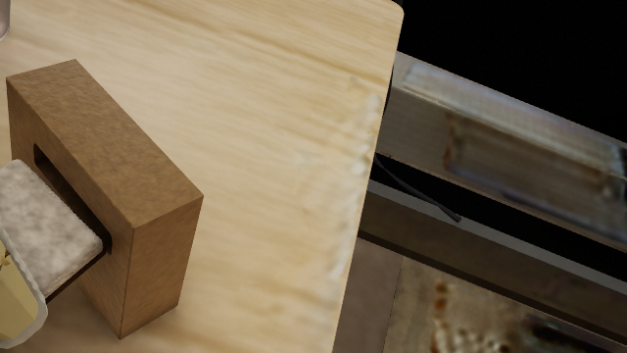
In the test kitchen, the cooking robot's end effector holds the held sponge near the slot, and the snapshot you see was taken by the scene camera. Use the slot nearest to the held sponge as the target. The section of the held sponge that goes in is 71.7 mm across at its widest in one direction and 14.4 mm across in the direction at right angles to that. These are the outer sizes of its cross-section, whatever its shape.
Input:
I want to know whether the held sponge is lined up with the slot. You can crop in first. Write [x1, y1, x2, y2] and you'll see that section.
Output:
[0, 100, 220, 320]
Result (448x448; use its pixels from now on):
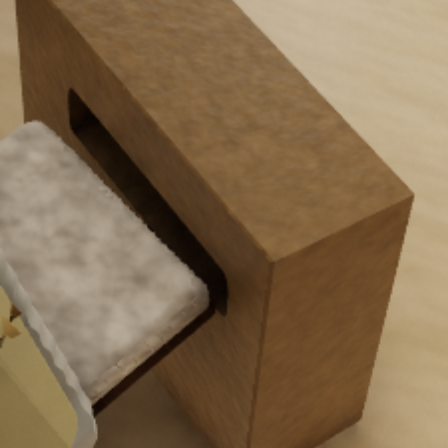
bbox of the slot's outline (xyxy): [67, 82, 230, 321]
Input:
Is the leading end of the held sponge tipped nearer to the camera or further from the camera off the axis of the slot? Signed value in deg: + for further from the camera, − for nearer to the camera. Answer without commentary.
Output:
-15
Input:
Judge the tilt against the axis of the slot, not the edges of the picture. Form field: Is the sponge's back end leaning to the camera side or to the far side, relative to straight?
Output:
The back end leans 15° to the far side.
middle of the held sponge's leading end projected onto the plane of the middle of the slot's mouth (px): (145, 199)
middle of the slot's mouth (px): (144, 198)
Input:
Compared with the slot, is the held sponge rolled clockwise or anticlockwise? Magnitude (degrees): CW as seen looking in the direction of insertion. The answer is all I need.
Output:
anticlockwise, 1 degree
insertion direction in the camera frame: [0.68, -0.36, 0.64]
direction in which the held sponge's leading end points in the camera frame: [0.68, -0.64, 0.37]
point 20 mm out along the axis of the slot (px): (67, 230)
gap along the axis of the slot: 4 mm
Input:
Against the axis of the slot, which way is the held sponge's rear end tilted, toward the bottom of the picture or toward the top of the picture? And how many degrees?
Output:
down, 17 degrees
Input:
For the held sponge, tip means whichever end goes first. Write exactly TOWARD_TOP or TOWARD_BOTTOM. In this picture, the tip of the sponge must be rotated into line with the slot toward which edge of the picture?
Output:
TOWARD_BOTTOM
